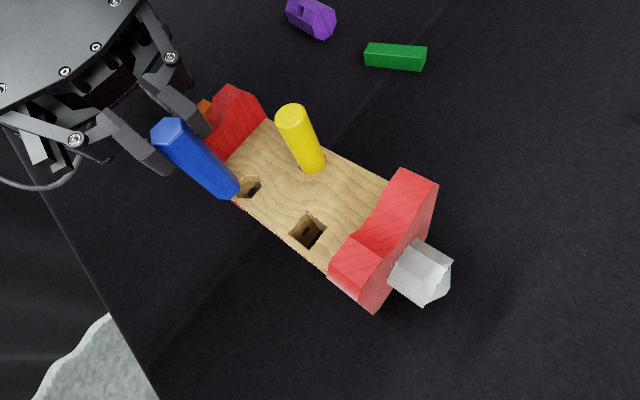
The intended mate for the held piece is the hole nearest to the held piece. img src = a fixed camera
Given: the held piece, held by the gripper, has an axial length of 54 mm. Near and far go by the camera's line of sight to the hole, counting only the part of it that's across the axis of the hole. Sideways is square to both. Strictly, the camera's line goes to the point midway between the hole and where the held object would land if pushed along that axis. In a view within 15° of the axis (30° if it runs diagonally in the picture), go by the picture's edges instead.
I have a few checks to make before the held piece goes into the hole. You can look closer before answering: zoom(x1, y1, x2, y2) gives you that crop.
zoom(140, 100, 290, 250)
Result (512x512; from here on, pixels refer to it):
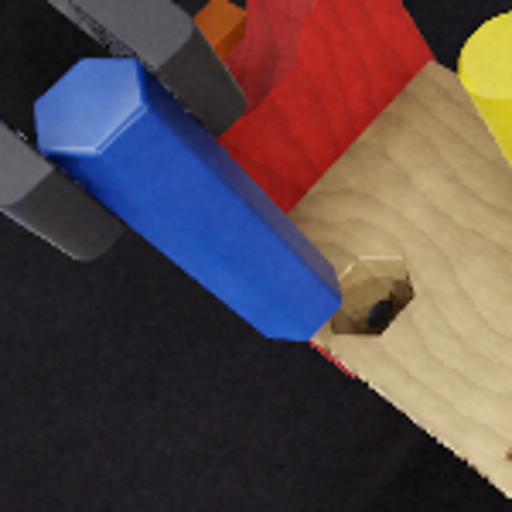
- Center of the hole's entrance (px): (368, 296)
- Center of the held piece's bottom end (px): (301, 302)
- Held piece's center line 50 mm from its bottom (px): (109, 122)
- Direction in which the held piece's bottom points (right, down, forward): [0.18, 0.41, 0.89]
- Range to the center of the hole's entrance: 17.4 cm
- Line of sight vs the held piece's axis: 39 degrees
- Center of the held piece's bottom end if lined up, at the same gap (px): (348, 276)
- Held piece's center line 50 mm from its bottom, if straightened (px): (86, 116)
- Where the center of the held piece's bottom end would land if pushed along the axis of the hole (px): (322, 320)

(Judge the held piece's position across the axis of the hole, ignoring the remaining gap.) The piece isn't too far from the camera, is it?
Yes, it is.

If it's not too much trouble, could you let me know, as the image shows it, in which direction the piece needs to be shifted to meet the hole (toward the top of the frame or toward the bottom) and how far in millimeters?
Toward the top of the frame, 8.6 mm

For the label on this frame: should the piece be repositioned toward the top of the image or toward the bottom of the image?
Top

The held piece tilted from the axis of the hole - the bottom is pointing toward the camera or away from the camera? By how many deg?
Away, 4 degrees
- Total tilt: 5 degrees
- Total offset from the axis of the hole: 9.3 mm
